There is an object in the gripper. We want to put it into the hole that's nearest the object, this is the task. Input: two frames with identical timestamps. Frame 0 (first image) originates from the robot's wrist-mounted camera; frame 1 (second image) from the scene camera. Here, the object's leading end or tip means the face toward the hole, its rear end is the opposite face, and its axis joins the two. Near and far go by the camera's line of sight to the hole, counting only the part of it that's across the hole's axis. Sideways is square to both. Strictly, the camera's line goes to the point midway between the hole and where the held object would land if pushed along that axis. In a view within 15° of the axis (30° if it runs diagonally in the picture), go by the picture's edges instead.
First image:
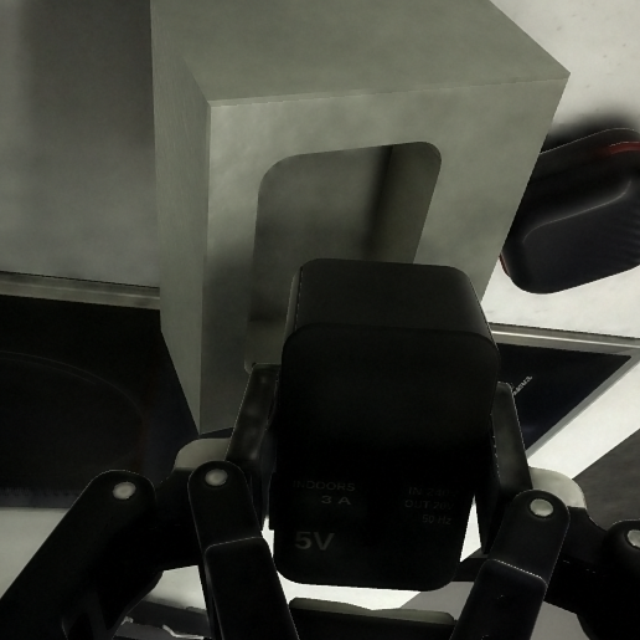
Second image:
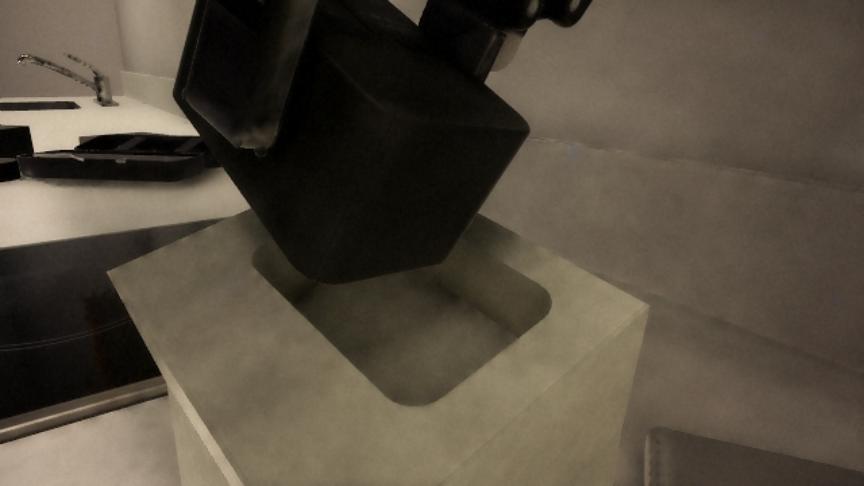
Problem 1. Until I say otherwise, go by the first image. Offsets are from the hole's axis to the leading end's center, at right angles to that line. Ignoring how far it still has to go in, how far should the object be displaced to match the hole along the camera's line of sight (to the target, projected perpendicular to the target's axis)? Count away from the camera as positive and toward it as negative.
-22.5 mm

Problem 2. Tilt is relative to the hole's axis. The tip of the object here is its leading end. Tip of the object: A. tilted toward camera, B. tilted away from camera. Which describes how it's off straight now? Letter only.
B

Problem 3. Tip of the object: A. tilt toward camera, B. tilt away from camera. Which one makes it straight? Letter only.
A

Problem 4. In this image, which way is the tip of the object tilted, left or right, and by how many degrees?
Right, 12 degrees

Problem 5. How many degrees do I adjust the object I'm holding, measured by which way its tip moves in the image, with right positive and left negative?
-12°

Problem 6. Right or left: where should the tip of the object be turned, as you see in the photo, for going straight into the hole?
left
